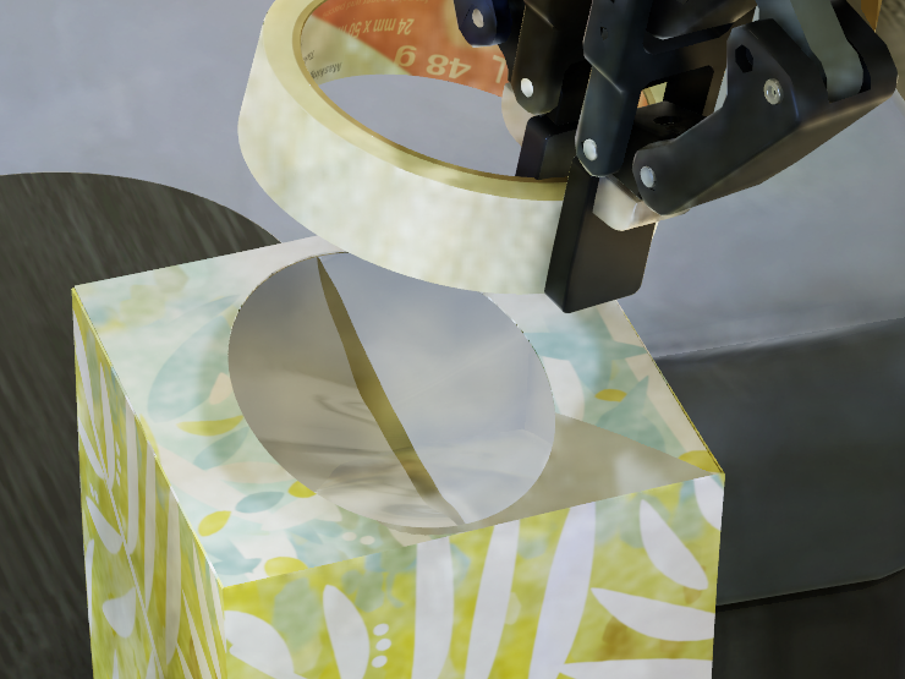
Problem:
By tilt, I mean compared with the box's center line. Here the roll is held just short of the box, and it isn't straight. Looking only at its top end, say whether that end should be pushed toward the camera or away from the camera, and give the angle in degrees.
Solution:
Toward the camera, 4.1°
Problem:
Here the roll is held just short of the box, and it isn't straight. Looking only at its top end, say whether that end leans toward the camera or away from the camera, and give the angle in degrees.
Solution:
Away from the camera, 4.1°
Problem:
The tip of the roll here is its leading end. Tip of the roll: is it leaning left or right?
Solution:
Left.
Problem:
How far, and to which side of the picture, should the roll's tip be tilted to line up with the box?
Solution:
14.1° to the right
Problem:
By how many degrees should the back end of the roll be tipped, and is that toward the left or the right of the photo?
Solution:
14.1°, toward the left.
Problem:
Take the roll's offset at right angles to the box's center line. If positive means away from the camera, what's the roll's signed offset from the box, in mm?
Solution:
+24 mm
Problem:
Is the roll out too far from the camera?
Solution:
Yes
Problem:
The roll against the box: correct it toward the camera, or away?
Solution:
toward the camera
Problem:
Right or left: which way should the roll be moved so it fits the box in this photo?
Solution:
left
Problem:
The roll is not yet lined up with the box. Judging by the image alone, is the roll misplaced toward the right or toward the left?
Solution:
Toward the right
